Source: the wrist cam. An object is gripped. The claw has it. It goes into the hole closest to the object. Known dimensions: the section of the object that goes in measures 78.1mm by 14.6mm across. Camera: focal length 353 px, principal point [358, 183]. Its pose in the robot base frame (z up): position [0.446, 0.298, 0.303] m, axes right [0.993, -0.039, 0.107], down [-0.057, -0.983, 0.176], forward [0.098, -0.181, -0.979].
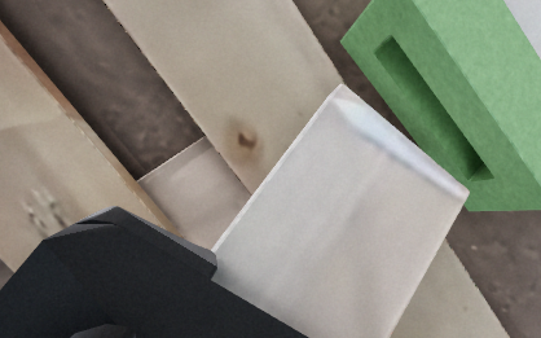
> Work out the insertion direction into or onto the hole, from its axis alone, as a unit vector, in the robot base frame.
[0.74, 0.55, -0.39]
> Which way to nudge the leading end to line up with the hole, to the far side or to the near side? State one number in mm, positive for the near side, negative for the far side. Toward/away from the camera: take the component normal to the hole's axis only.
2
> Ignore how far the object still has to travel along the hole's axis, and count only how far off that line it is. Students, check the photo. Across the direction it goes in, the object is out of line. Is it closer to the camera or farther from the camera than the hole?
Farther
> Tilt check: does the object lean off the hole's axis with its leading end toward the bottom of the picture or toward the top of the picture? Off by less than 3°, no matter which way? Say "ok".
Up
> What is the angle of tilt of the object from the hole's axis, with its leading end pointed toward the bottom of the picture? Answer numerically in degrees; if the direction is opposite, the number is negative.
-12
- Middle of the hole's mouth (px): [433, 115]
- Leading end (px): [404, 142]
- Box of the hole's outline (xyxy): [372, 33, 495, 182]
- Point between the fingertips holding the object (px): [288, 318]
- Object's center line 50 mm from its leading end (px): [345, 234]
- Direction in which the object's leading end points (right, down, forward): [0.53, -0.80, 0.29]
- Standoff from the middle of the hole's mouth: 21 mm
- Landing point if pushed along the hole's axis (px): [431, 116]
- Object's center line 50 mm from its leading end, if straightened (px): [327, 217]
